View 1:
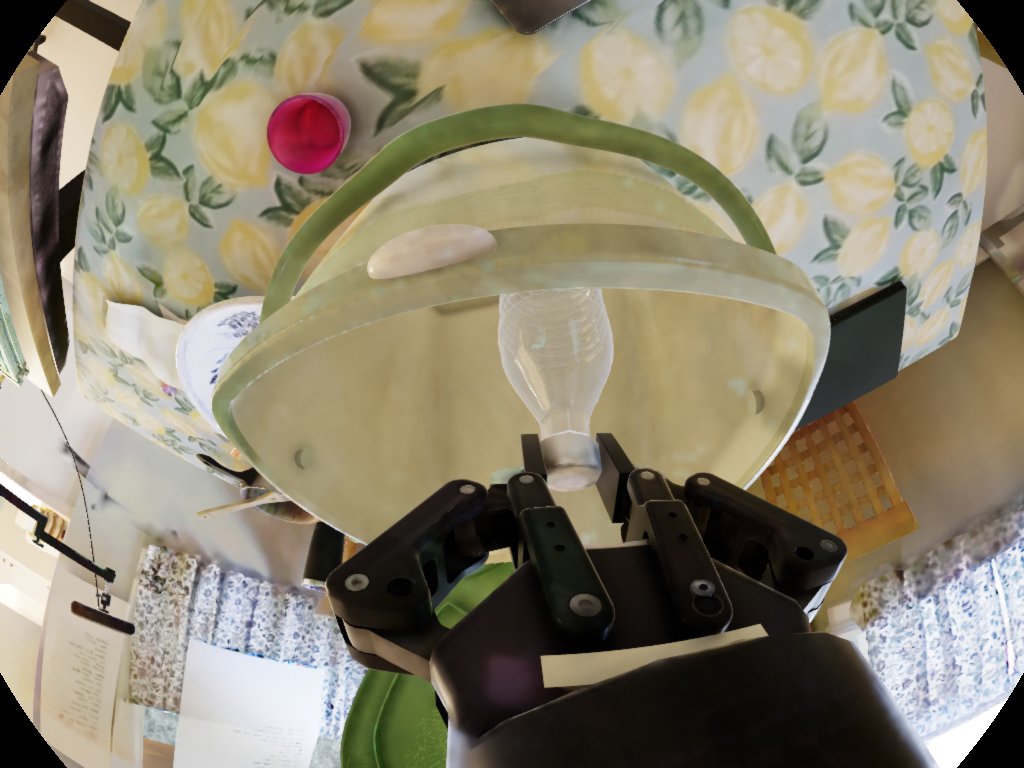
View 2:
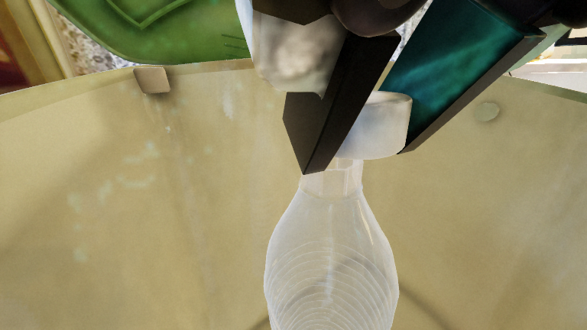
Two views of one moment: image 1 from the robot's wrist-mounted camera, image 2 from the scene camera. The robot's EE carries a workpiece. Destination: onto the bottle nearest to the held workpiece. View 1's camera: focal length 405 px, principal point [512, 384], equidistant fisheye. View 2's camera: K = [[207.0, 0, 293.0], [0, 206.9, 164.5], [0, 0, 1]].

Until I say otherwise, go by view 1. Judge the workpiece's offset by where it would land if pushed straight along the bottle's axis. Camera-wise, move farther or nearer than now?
Farther
